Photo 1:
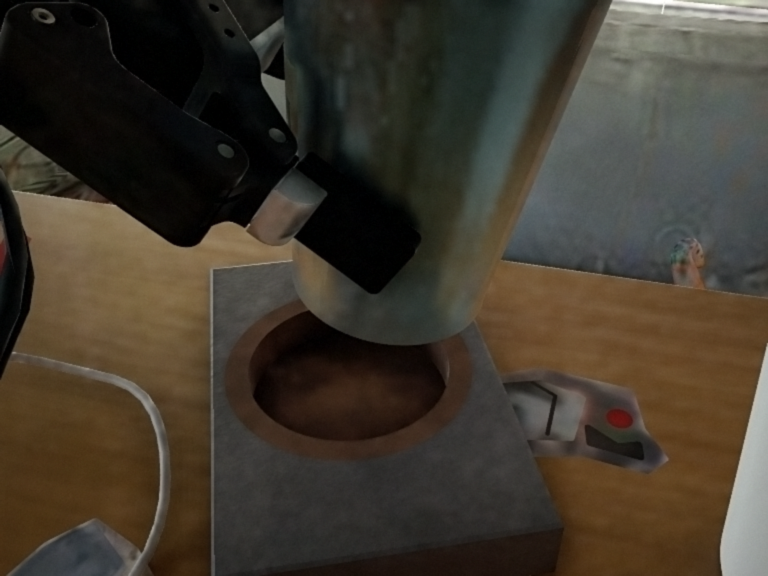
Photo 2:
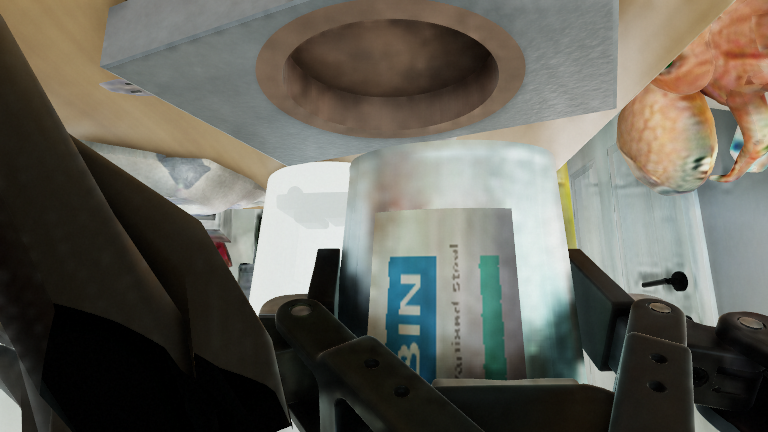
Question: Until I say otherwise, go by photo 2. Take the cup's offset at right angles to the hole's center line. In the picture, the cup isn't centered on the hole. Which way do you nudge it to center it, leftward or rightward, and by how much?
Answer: Leftward, 18.5 mm
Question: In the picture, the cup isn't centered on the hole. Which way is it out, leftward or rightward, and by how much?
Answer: Rightward, 18.5 mm
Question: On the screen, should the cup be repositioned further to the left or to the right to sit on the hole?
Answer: It should be repositioned further to the left.
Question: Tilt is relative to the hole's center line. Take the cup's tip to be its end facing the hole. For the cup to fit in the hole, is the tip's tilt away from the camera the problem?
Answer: No
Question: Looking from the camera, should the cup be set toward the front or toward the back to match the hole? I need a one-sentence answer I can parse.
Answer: It should be set toward the front.
